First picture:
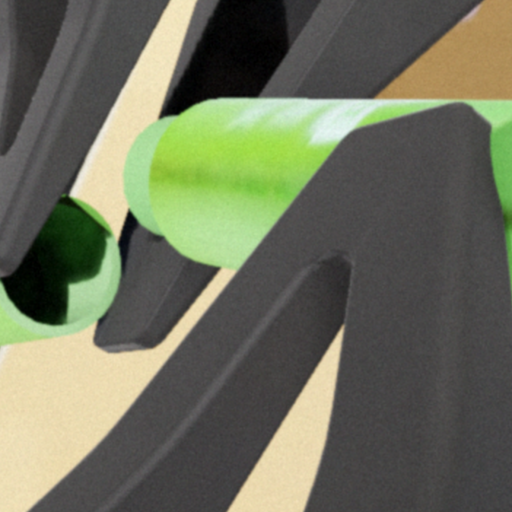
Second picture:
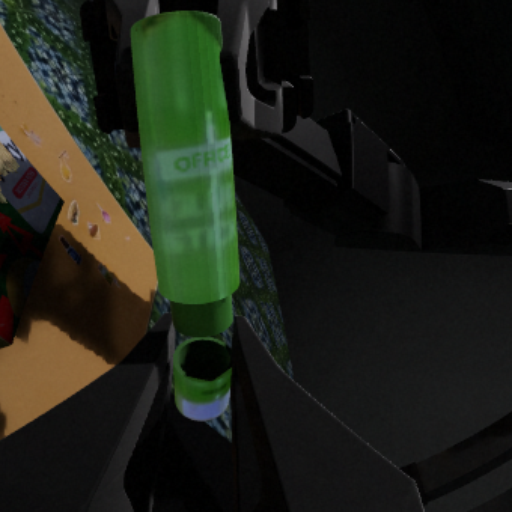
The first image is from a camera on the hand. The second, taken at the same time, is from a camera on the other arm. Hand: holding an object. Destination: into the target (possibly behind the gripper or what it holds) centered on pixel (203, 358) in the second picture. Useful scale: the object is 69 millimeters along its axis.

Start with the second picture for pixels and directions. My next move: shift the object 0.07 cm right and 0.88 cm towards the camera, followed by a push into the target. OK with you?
Not yet. That move goes the wrong way. Tilt the object's tail end 6° right and 11° towards the camera, pivoting on its leading end. Shift the object 0.07 cm right and 0.88 cm away from the camera. Then guide it straight in.
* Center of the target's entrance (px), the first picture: x=56, y=264
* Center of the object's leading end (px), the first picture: x=177, y=176
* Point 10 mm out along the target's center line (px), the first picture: x=89, y=255
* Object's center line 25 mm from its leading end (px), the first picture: x=295, y=188
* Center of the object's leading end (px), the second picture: x=202, y=320
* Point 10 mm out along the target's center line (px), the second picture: x=204, y=336
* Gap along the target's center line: 2.56 cm
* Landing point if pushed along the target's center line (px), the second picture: x=200, y=380
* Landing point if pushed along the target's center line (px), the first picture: x=86, y=207
